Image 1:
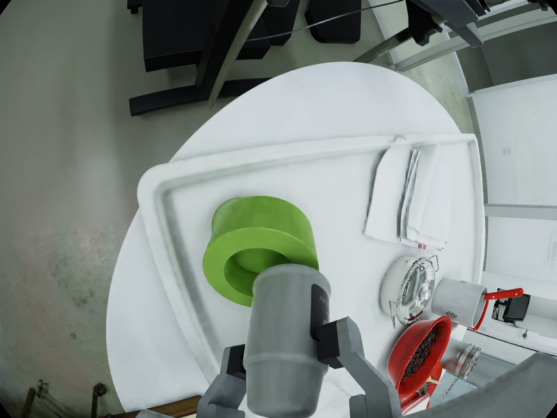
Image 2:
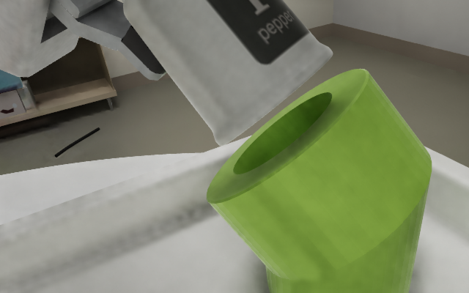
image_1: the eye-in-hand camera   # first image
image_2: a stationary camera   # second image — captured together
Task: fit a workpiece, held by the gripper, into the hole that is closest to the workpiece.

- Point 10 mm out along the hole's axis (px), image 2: [263, 112]
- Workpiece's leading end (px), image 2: [275, 101]
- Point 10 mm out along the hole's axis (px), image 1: [258, 287]
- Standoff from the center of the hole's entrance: 13.1 mm
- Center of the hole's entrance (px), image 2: [280, 132]
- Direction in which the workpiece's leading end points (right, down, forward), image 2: [0.64, 0.76, 0.08]
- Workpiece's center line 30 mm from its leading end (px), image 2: [215, 27]
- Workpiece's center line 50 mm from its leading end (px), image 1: [285, 370]
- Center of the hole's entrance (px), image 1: [260, 275]
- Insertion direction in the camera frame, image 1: [0.01, -0.51, 0.86]
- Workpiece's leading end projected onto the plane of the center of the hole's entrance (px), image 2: [300, 132]
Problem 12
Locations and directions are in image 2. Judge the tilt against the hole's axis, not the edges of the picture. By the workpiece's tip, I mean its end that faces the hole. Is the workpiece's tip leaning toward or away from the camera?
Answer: It's leaning toward the camera.
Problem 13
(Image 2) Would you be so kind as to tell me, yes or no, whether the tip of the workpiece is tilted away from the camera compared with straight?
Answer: No
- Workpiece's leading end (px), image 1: [291, 291]
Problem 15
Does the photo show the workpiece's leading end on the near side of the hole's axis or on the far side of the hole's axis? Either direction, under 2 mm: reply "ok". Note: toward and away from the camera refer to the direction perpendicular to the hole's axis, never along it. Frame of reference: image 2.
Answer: Near side
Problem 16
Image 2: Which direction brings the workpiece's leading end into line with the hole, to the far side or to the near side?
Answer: Far side
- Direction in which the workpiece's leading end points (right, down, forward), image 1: [0.10, -0.49, 0.87]
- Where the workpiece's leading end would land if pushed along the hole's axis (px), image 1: [291, 275]
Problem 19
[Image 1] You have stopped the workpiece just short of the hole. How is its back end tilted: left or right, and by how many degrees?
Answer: Left, 5°
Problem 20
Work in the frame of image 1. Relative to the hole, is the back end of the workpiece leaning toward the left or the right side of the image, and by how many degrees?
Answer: Toward the left side, 5 degrees
